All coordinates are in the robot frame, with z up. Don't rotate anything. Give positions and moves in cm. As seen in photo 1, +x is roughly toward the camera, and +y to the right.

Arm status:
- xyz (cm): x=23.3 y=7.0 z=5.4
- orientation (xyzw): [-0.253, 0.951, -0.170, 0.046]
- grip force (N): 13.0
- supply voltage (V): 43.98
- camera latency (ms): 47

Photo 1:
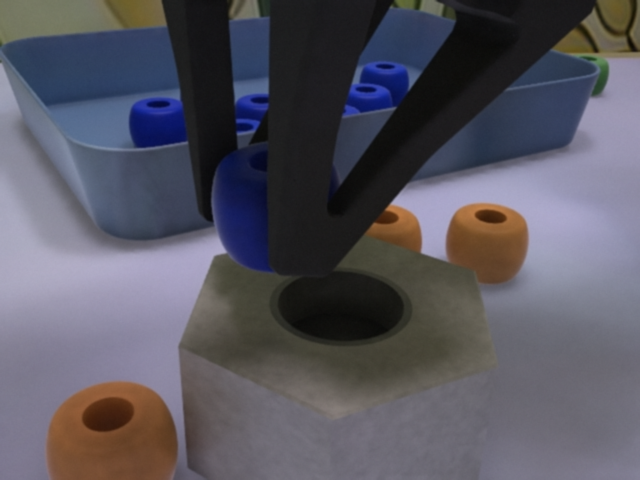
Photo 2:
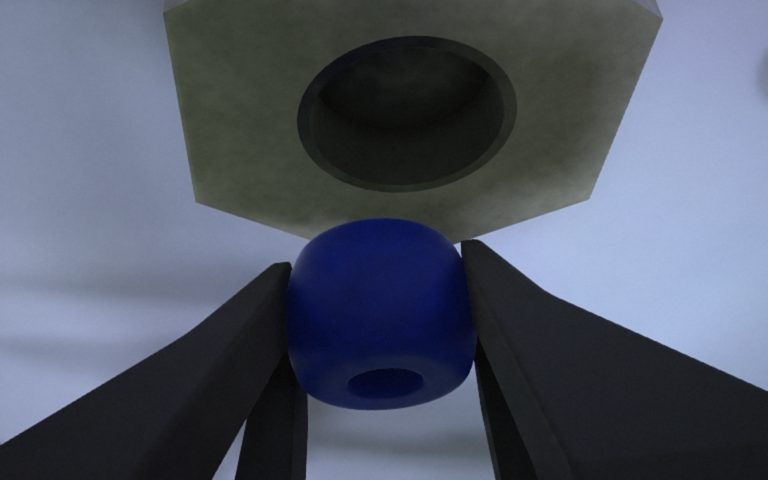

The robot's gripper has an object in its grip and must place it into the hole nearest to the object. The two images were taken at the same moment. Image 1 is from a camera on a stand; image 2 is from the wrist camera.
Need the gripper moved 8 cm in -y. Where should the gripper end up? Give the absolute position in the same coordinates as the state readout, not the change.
x=23.3 y=-1.0 z=5.4
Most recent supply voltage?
43.98 V
